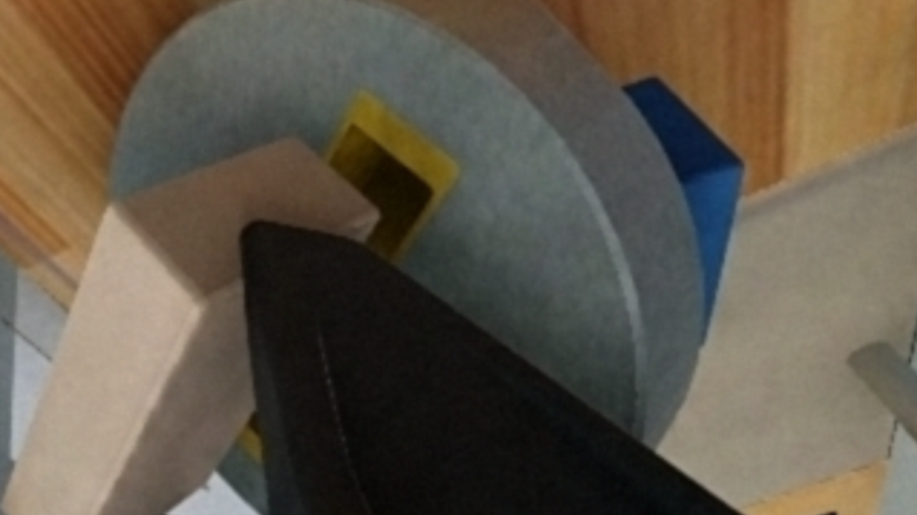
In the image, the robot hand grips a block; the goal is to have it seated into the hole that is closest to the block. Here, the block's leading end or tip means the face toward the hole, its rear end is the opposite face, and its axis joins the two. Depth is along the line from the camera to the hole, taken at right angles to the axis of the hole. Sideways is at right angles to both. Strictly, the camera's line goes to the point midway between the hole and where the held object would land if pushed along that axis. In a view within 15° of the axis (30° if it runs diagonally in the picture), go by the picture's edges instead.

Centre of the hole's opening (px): (303, 303)
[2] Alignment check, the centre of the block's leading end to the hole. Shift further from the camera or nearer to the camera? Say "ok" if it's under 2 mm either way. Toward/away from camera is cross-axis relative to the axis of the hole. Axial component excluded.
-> Further
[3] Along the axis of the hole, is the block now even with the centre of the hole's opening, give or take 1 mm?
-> No
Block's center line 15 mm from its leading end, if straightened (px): (164, 381)
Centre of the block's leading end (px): (246, 333)
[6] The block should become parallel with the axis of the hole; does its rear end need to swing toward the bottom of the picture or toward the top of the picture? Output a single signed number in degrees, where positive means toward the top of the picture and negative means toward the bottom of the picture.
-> 0
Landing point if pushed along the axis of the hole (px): (324, 288)
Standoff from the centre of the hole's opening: 17.3 mm
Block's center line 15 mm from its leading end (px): (164, 381)
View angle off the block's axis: 50°
